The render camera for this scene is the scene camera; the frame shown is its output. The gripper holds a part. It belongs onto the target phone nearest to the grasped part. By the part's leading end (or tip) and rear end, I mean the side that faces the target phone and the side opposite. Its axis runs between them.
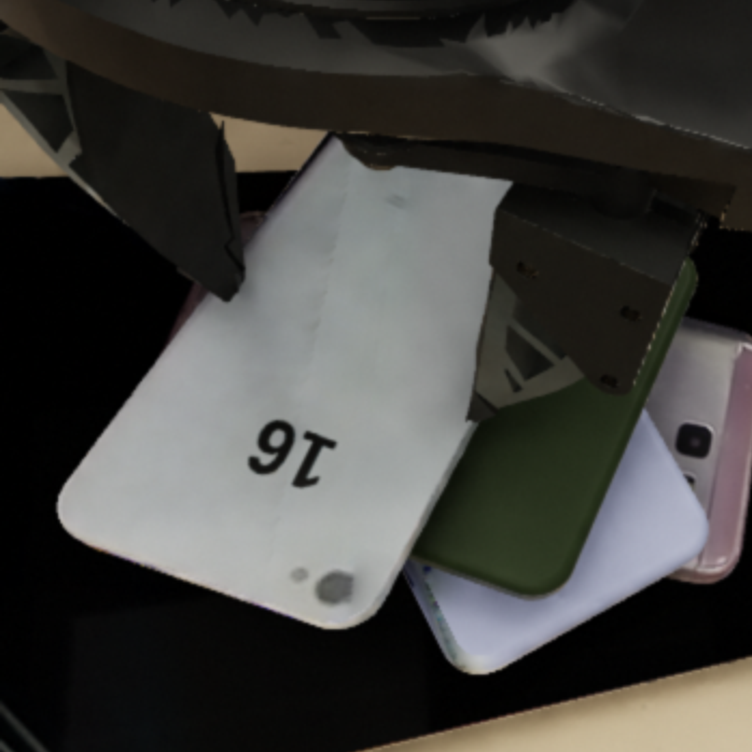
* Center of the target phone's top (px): [508, 359]
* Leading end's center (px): [361, 349]
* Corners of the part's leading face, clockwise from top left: [361, 109], [590, 213], [361, 643], [52, 533]
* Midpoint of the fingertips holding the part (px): [359, 351]
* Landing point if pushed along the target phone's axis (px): [363, 354]
